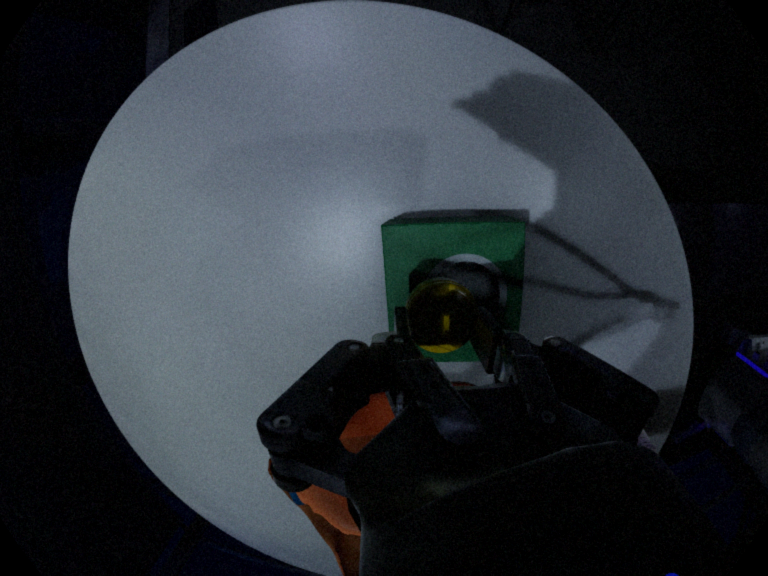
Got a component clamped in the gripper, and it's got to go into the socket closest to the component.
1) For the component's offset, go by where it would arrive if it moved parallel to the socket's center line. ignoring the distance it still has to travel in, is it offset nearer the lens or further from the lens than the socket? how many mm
further from the lens, 4.9 mm
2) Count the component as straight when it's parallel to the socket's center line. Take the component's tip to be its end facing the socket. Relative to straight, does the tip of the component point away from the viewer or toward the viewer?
away
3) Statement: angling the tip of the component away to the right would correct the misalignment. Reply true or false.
true
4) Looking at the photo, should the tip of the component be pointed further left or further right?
It should be pointed further right.
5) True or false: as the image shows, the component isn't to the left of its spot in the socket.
False
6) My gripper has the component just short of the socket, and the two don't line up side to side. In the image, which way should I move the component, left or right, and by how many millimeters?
Right, 16.2 mm
